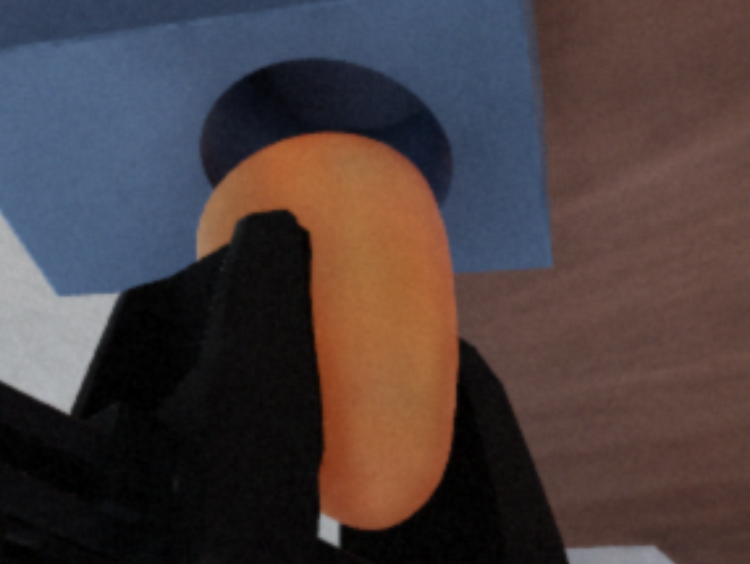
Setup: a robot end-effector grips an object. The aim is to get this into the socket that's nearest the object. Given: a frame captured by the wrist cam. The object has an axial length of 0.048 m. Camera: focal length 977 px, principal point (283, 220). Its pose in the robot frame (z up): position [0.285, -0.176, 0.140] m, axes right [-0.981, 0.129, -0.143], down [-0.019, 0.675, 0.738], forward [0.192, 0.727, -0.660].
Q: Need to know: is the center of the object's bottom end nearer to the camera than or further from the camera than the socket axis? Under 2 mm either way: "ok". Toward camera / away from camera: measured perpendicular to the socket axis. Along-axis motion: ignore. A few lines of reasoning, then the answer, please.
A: Leading end at (317, 230), socket at (325, 162)
Gap along the axis ≈ 9.3 mm
Pushed straight in, it lands at (325, 184)
Its miss has a component of 22.3 px further from the camera
Scale that way ≈ 4.66 px/mm
Offset = 22.3 / 4.66 = 4.8 mm
Final answer: further
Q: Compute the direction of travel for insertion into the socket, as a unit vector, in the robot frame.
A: [0.00, 0.00, -1.00]
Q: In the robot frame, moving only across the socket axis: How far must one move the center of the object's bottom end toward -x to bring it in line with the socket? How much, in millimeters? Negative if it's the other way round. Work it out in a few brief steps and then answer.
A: Move to the right ≈ -0.4 mm, along [-0.98, 0.21, 0.00]
Move further from the camera ≈ -4.8 mm, along [0.21, 0.98, 0.00]
x: -0.4 × -0.98 + -4.8 × 0.21 = -0.6 mm
Final answer: 0.6
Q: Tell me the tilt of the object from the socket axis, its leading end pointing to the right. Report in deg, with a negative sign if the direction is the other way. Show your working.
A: Leading end at (317, 230)
30 mm back along its center line: (353, 391)
If it were straight, that would be at (289, 408)
The difference has a component of 59.8 px to the right
At about 8.05 px/mm, that's 59.8 / 8.05 = 7.4 mm
Its back end leans asin(7.4 / 30) = 14° that way, so its leading end points to the left
Final answer: -14
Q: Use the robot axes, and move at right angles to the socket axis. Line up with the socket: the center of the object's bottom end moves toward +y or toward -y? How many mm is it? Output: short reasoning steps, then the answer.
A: Move to the right ≈ -0.4 mm, along [-0.98, 0.21, 0.00]
Move further from the camera ≈ -4.8 mm, along [0.21, 0.98, 0.00]
y: -0.4 × 0.21 + -4.8 × 0.98 = -4.8 mm
Final answer: -y, 4.8 mm
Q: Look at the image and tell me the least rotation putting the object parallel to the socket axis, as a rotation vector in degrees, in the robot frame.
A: [-5, 16, 0]
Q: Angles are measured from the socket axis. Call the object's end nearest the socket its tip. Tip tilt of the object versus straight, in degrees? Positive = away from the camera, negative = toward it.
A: +8°
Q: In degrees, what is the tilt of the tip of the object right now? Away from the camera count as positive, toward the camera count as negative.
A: +8°
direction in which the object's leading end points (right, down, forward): [-0.12, -0.65, 0.75]
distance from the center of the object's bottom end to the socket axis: 4.8 mm
